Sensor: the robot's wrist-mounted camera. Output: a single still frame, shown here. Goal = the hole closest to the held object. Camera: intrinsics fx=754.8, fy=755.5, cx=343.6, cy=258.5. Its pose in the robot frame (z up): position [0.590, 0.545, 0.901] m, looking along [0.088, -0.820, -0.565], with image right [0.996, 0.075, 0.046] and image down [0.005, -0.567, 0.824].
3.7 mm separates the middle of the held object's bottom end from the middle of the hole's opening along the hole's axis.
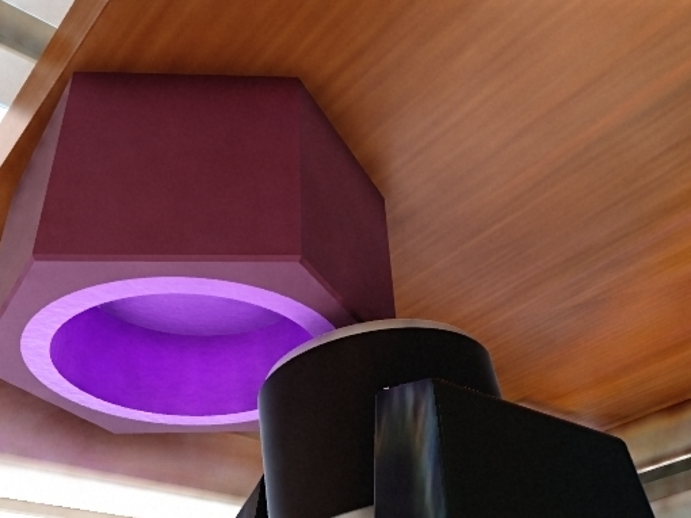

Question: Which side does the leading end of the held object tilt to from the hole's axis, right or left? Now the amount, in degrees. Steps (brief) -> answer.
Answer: Leading end at (372, 371)
10 mm back along its center line: (385, 439)
If it were straight, that would be at (377, 440)
The difference has a component of 7.8 px right
At about 7.54 px/mm, that's 7.8 / 7.54 = 1.0 mm
Its tail end leans asin(1.0 / 10) = 6° that way, so its leading end points left
So: left, 6°

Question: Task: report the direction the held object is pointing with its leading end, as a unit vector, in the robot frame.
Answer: [-0.10, -0.01, -0.99]

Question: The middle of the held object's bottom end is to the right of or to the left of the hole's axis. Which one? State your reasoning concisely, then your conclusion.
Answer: Leading end at (372, 371), hole at (189, 363)
Gap along the axis ≈ 3.7 mm
Pushed straight in, it lands at (370, 347)
Its miss has a component of 181.0 px right
Scale that way ≈ 7.03 px/mm
Offset = 181.0 / 7.03 = 25.7 mm
So: right

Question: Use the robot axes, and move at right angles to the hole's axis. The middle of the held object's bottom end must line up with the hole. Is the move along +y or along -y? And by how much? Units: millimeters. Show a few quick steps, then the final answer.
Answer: Move right ≈ -25.8 mm, along [1.00, 0.00, 0.00]
Move to the far side ≈ 4.4 mm, along [0.00, -1.00, 0.00]
y: -25.8 × 0.0 + 4.4 × -1.0 = -4.4 mm
So: -y, 4.4 mm

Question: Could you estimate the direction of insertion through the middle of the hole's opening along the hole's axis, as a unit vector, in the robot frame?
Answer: [0.00, 0.00, -1.00]

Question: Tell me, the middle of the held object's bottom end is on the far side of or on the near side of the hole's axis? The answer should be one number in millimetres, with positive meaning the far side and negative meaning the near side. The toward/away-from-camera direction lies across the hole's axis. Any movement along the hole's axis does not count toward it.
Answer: -4.4

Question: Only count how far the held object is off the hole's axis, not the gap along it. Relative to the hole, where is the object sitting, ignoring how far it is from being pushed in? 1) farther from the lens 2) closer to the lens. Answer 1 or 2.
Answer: 2
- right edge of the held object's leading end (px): (479, 360)
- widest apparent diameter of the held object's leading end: 223 px
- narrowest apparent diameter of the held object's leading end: 98 px
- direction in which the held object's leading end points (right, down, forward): [-0.15, -0.81, 0.56]
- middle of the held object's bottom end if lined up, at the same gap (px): (187, 387)
